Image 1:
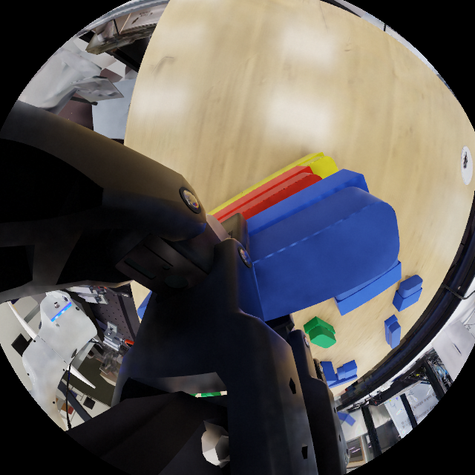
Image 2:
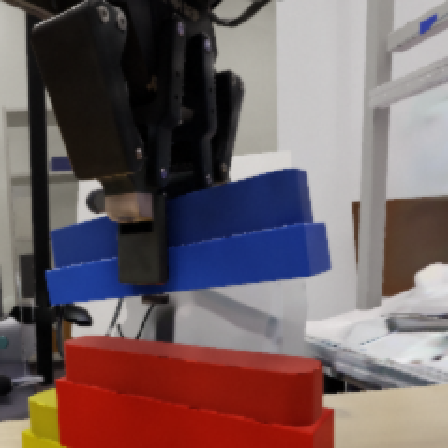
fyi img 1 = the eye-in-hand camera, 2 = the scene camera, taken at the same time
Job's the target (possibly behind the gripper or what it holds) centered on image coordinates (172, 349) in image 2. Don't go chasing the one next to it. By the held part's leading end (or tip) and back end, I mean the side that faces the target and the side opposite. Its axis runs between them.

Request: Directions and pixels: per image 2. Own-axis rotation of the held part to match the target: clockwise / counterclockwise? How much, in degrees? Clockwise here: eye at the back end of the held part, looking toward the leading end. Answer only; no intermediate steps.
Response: 0 degrees

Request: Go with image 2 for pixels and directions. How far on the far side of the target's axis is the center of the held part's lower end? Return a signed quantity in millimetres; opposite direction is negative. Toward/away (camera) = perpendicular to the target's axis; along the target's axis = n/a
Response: 0.6

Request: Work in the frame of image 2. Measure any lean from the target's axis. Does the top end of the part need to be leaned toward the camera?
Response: Yes

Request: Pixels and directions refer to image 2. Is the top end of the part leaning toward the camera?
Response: No

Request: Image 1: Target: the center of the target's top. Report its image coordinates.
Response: (250, 231)

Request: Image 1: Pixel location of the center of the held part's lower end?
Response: (249, 249)

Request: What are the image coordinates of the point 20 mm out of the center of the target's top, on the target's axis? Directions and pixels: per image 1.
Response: (250, 243)

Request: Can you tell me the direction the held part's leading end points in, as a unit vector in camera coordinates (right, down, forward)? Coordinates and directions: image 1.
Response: [0.15, -0.45, 0.88]

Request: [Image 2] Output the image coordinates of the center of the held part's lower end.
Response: (169, 290)

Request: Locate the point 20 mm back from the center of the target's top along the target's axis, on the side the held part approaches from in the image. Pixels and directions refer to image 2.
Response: (170, 308)

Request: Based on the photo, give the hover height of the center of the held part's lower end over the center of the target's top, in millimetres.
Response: 28.5 mm

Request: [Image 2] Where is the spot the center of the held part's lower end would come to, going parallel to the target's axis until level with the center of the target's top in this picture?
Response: (171, 349)

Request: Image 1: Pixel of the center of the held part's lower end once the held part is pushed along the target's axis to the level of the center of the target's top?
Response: (249, 231)

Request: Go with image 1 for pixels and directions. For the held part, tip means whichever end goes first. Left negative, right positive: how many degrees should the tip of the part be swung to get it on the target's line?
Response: -5°

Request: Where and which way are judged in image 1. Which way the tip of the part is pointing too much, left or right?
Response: It points too much to the right.
